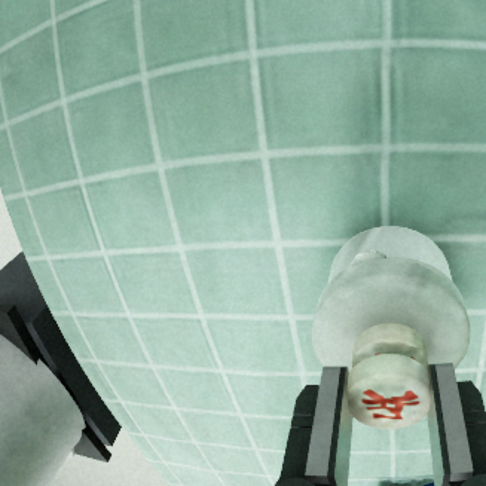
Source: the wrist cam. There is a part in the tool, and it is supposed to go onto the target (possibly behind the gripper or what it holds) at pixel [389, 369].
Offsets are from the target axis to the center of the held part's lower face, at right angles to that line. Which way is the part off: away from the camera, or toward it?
toward
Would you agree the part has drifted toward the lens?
Yes
